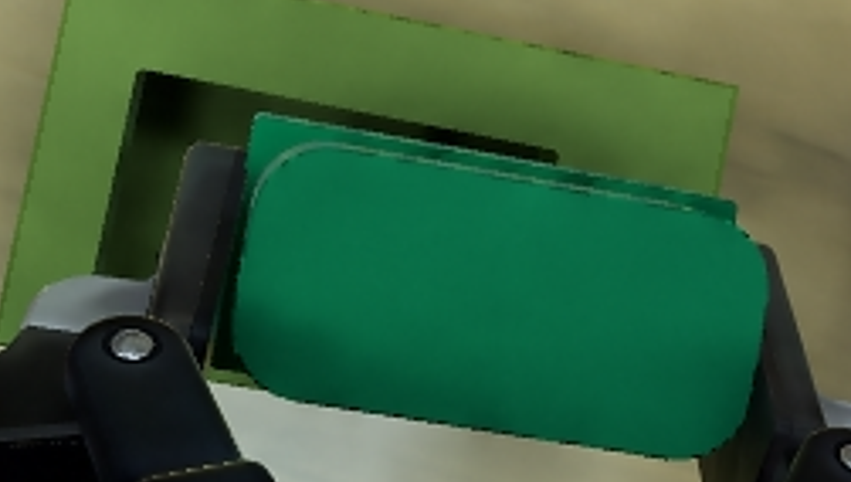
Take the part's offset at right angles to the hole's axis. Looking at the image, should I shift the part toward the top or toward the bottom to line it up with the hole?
Shift it toward the top of the image.

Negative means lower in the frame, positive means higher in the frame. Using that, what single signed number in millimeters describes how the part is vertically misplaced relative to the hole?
-4.1 mm

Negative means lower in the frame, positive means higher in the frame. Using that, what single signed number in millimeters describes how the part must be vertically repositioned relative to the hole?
+4.1 mm

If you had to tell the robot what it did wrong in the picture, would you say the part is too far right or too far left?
I'd say it's too far right.

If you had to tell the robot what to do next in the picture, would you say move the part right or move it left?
I'd say move it left.

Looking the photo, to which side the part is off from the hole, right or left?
Right

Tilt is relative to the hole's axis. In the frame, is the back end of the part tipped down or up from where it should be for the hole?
up

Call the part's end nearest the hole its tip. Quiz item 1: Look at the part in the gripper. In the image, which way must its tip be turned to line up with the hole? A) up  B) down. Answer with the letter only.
A
